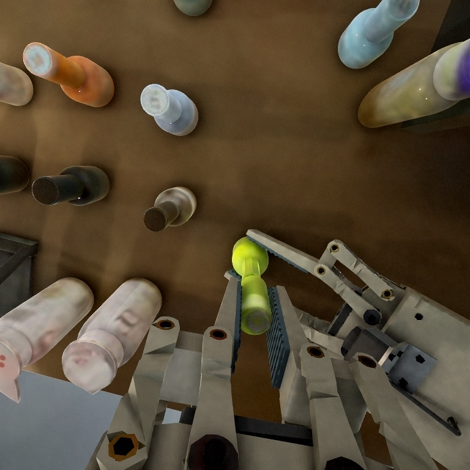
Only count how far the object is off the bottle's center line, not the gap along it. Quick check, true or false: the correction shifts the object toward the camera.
False
